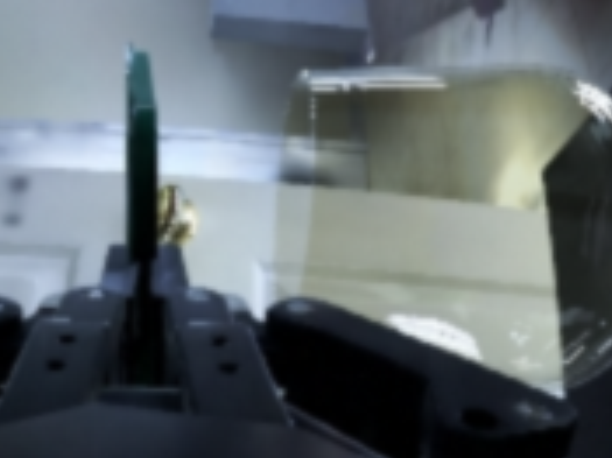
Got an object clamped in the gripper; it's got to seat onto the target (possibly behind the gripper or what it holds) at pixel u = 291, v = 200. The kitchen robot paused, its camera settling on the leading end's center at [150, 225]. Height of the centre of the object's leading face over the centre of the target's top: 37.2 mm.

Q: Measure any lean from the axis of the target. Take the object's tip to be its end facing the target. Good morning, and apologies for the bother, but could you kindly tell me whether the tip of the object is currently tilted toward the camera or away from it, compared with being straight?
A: Away
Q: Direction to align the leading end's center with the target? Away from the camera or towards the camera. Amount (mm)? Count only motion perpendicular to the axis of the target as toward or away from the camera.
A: Unclear from this view: probably between 18.0 mm towards and 9.0 mm away. A closer look or another angle would help.
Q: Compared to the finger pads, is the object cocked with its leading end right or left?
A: right
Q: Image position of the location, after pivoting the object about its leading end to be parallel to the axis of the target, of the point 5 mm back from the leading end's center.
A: [132, 224]
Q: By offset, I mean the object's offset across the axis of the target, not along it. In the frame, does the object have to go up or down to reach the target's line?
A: It has to go up in the frame.
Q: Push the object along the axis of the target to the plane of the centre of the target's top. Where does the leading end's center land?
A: [285, 235]
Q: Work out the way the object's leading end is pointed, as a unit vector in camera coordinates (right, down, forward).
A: [1.00, -0.01, 0.01]
